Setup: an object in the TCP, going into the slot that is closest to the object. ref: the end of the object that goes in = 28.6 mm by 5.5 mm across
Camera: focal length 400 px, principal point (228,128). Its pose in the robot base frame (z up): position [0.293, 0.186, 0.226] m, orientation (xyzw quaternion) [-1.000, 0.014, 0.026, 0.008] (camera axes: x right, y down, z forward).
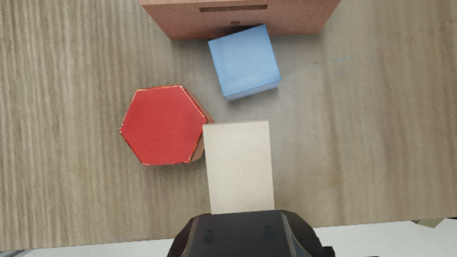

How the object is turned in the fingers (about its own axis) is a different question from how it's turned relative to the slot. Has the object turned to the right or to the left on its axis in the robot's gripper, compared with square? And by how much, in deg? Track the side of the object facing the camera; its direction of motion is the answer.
0°

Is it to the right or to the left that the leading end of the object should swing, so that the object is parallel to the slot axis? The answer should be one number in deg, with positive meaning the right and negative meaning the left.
3

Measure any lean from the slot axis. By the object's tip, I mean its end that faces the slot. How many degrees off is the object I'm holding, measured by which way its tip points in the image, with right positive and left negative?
-3°

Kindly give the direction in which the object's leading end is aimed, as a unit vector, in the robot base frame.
[-0.05, 0.95, 0.31]

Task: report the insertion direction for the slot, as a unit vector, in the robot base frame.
[0.00, 1.00, 0.00]

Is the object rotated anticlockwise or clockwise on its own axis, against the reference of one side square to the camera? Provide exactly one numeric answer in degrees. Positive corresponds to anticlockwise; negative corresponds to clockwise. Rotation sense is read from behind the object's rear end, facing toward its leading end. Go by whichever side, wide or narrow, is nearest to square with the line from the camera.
2

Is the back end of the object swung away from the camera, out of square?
Yes

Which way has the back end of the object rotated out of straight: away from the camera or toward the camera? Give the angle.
Away from the camera, 18°

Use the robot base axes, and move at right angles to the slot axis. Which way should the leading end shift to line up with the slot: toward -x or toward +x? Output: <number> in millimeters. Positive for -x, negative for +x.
-0.5

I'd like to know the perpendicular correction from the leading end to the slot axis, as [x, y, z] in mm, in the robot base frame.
[0.5, 0.0, 0.2]

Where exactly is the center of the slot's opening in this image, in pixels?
(233,8)

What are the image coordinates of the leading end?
(235,122)

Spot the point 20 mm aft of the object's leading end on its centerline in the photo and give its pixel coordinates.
(239,165)

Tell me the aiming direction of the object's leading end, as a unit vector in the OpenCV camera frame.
[-0.09, -0.95, -0.29]

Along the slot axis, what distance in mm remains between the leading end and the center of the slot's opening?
49.6 mm

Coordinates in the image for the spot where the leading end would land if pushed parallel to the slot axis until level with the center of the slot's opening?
(232,8)

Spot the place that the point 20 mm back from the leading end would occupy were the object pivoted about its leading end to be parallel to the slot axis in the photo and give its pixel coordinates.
(236,168)
